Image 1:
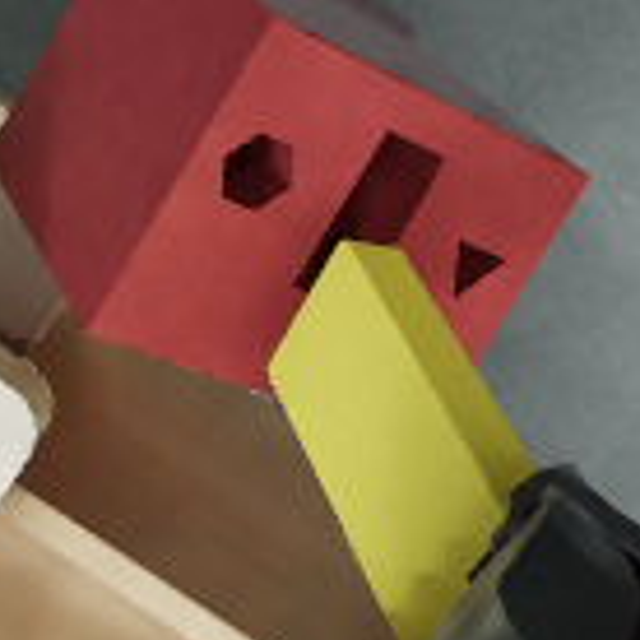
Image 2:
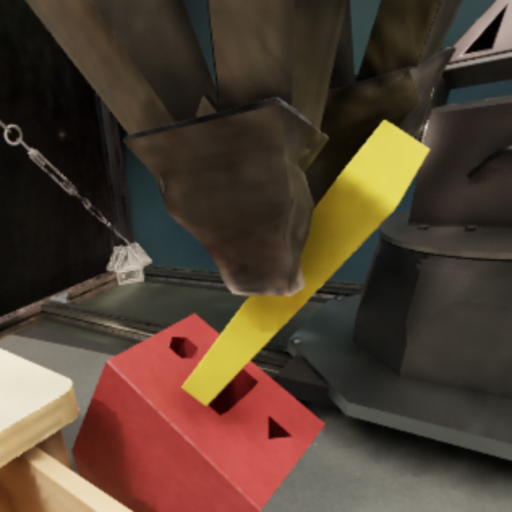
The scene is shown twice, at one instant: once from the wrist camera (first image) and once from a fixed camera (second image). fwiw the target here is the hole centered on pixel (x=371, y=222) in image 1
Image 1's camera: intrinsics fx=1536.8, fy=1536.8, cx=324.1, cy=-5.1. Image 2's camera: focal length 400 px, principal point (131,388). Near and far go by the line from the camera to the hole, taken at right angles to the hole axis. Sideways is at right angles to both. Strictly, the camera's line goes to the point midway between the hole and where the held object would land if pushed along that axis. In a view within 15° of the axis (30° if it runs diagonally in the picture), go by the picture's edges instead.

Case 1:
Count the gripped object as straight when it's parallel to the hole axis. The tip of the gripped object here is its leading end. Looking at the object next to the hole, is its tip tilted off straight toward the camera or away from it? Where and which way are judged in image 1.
Its tip is tilted off toward the camera.
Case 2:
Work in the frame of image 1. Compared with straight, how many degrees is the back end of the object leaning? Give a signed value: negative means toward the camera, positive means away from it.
+9°
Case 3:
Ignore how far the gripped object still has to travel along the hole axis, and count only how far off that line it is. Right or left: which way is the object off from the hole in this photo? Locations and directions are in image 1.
It's off to the left.
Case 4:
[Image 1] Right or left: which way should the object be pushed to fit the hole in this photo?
It should be pushed to the right.
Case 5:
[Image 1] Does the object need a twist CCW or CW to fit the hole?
It needs an 11° twist CW.
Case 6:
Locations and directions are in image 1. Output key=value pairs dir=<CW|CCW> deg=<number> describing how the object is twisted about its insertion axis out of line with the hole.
dir=CCW deg=11
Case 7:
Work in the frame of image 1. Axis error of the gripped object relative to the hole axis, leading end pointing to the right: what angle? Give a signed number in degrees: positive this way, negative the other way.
9
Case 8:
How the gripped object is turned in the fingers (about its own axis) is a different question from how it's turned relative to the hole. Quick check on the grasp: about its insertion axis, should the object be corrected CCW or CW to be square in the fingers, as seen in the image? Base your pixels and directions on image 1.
CW
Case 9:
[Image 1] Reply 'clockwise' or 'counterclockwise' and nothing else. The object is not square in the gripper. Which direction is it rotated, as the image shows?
counterclockwise
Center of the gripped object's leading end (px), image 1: (330,305)
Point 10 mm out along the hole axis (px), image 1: (402,253)
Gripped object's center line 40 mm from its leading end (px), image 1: (453,528)
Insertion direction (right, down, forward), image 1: [-0.42, -0.33, 0.85]
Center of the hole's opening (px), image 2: (228,387)
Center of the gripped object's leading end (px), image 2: (211,373)
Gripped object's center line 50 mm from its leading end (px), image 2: (301,264)
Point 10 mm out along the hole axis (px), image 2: (242,369)
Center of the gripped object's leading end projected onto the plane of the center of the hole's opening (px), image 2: (199,390)
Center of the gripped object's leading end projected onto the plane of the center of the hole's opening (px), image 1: (304,274)
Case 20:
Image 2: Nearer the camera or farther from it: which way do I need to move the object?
Farther from it.
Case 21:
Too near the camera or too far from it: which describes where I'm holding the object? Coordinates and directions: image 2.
Too near the camera.
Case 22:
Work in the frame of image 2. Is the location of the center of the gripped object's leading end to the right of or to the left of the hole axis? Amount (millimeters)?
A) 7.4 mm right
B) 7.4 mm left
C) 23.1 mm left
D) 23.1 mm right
B
